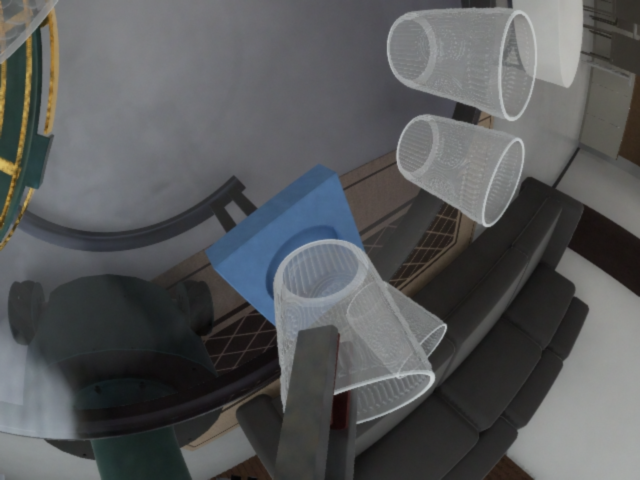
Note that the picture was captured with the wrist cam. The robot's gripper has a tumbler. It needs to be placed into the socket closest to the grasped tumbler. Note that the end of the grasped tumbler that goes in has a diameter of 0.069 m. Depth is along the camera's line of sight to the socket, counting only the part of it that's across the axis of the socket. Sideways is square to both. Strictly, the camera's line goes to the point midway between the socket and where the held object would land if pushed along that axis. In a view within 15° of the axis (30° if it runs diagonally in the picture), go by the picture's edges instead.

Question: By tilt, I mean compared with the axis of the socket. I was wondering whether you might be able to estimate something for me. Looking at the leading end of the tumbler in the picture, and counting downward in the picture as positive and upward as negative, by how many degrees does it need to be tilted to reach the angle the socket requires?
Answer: +21°
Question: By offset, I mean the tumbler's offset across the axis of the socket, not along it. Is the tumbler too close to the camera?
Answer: Yes.
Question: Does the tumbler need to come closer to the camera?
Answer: No.
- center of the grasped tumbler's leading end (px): (321, 273)
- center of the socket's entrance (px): (308, 268)
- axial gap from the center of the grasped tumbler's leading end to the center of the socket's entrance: 20.5 mm
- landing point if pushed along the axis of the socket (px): (305, 258)
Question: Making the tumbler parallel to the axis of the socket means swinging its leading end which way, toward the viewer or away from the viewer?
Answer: toward
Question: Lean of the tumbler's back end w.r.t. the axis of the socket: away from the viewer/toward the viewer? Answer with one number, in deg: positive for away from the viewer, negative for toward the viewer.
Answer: -8
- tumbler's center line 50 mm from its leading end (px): (340, 333)
